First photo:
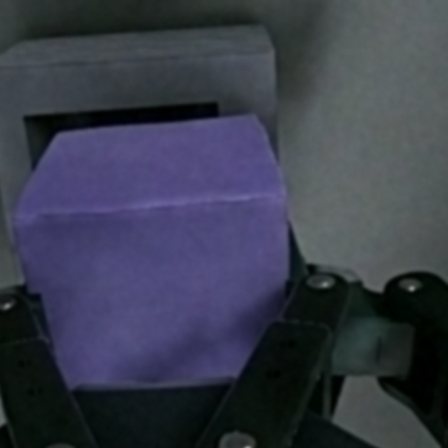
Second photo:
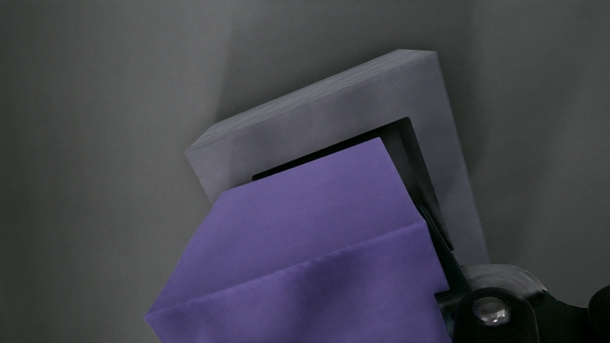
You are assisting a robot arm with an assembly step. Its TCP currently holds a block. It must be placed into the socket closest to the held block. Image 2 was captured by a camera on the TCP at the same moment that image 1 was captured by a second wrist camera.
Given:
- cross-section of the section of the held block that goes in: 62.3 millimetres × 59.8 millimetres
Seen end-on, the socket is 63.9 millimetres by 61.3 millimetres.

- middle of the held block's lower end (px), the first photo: (162, 207)
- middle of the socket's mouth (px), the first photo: (128, 196)
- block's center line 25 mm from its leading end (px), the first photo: (162, 245)
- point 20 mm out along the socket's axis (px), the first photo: (120, 223)
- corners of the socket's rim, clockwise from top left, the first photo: (22, 112), (217, 102), (227, 270), (49, 273)
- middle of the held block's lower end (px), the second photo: (327, 234)
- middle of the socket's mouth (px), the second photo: (355, 215)
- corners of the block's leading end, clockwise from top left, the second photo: (221, 191), (382, 134), (429, 274), (282, 314)
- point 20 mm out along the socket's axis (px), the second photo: (364, 241)
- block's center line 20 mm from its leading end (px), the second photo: (327, 265)
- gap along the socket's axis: 8 mm
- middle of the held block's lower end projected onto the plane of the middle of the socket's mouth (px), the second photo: (326, 224)
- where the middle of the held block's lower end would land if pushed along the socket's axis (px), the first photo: (164, 197)

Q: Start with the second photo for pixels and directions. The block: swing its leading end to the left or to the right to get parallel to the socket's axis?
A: left

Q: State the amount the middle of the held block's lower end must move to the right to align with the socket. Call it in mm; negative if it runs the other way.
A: +12

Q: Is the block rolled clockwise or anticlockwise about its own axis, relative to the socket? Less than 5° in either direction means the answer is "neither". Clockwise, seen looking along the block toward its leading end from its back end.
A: neither

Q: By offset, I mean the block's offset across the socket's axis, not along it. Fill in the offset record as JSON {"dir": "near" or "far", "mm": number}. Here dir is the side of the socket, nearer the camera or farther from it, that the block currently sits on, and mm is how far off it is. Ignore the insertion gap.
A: {"dir": "far", "mm": 1}
